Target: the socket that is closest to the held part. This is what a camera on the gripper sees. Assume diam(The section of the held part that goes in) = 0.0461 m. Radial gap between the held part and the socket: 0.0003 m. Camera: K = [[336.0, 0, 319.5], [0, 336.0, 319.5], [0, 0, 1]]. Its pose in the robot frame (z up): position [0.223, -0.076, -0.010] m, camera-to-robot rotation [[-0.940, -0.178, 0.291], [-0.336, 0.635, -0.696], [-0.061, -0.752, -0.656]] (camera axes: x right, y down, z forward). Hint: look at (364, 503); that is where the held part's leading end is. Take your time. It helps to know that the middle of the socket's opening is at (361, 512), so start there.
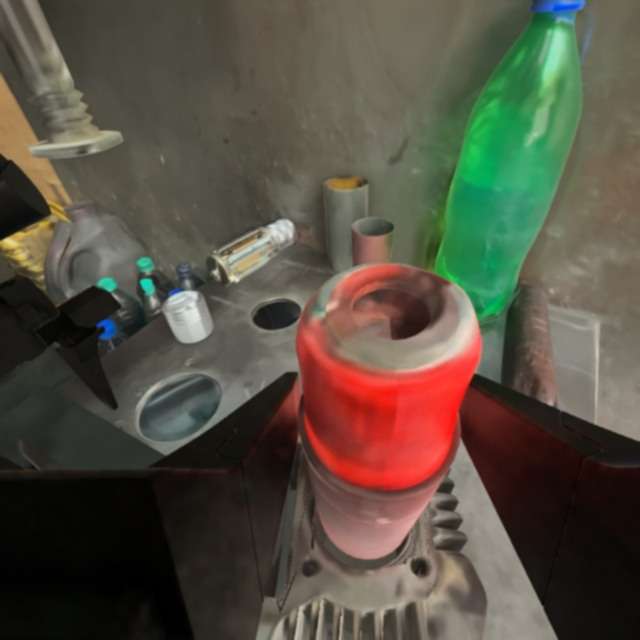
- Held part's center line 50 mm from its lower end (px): (369, 467)
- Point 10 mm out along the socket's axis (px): (362, 504)
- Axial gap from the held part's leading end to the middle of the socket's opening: 6.2 mm
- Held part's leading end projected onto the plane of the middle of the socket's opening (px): (363, 508)
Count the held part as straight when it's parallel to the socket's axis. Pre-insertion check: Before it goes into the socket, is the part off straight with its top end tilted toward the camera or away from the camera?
Its top end is tilted 6° toward the camera.
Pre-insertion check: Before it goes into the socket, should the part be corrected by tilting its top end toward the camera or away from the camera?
Its top end should be tilted 6° away from the camera.
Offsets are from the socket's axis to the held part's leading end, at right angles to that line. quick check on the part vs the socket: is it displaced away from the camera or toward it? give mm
away from the camera, 2.1 mm
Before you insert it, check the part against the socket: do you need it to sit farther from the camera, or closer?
Closer
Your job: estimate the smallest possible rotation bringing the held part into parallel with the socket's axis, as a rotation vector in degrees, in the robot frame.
[6, 2, 0]
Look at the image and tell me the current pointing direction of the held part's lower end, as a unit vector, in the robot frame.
[0.04, -0.10, -0.99]
